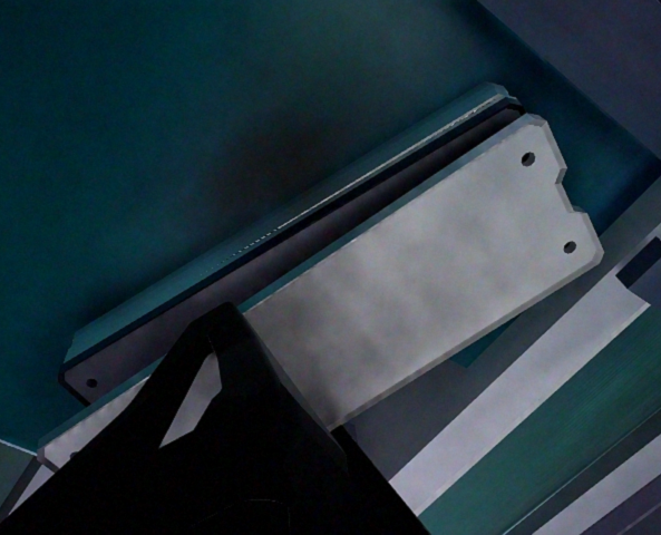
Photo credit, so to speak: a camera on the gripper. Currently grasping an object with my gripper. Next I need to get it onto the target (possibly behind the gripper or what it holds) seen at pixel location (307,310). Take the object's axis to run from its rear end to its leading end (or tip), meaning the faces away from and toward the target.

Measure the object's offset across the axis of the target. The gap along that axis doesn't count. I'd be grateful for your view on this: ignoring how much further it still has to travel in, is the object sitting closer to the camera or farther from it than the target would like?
farther

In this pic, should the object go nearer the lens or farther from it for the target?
Nearer

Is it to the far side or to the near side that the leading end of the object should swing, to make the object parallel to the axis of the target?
Near side

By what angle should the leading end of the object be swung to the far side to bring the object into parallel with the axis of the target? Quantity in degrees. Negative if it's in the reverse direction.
-2

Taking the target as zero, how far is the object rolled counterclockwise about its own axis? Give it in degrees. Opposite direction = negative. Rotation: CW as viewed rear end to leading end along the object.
0

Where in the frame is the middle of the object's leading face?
(319, 346)

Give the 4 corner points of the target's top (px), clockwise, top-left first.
(51, 374), (518, 94), (587, 239), (155, 466)

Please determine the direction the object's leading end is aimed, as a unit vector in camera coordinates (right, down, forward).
[-0.18, -0.45, 0.87]

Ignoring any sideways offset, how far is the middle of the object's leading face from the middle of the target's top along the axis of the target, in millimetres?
18 mm

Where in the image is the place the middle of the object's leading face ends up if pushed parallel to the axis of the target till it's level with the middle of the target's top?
(315, 312)
